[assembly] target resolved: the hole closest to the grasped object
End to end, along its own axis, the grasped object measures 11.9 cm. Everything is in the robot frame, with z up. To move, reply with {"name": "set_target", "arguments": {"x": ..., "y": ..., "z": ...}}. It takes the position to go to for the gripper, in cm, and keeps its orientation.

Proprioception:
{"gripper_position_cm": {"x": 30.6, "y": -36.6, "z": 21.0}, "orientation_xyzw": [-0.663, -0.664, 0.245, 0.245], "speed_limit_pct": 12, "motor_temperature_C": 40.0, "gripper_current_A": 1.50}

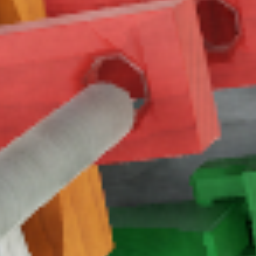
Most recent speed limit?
12%

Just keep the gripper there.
{"name": "set_target", "arguments": {"x": 30.6, "y": -36.6, "z": 21.0}}
